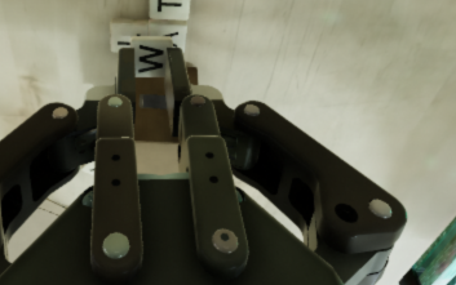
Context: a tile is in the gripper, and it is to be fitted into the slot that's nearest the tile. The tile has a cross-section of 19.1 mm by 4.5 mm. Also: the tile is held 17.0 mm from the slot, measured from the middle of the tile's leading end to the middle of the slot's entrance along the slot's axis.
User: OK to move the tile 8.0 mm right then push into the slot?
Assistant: Not yet. Swing the tile's rear end 16.1 degrees closer to the camera, pivoting on its leading end. Twist it 5.5 degrees clockwise, as seen from its rear end. Then make that move, and push it straight in.
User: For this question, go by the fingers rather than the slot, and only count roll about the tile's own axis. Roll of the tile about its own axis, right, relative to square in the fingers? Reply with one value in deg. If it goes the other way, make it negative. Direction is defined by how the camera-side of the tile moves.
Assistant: 0.8
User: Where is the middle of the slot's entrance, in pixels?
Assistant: [165, 102]
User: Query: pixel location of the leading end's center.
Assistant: [150, 75]
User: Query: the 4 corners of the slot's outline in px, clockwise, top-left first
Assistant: [143, 94], [188, 97], [189, 109], [142, 107]
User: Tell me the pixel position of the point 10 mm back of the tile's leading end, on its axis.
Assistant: [150, 56]
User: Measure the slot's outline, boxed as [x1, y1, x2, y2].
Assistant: [142, 94, 189, 109]
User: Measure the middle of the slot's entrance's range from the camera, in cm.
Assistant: 21.0 cm
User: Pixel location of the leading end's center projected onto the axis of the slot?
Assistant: [167, 76]
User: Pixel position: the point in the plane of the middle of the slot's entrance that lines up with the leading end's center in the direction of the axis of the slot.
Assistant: [149, 100]
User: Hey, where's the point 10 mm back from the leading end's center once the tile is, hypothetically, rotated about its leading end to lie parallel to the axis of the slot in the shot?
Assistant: [150, 59]
